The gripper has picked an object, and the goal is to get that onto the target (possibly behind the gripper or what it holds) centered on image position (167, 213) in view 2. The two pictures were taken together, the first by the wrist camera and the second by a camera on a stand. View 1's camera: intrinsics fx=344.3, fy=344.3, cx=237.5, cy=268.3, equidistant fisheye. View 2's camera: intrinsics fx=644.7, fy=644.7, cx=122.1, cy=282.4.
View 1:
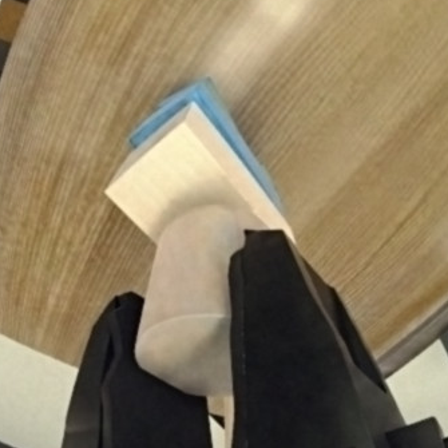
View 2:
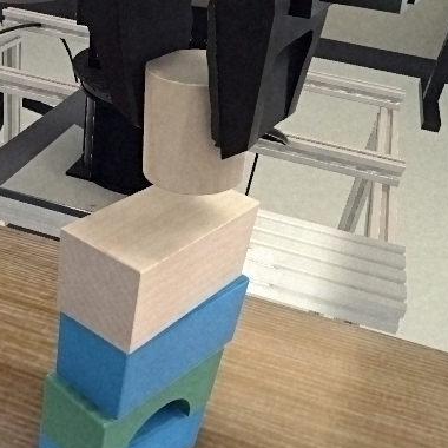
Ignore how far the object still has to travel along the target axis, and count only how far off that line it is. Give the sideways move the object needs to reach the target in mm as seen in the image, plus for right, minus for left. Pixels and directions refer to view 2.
-5.3 mm
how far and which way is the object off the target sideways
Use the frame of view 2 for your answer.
5.3 mm right
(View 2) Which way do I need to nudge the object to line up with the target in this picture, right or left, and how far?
Left, 5.3 mm
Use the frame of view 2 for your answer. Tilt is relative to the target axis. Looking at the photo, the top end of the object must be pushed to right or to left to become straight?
right
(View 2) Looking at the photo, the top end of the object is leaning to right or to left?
left
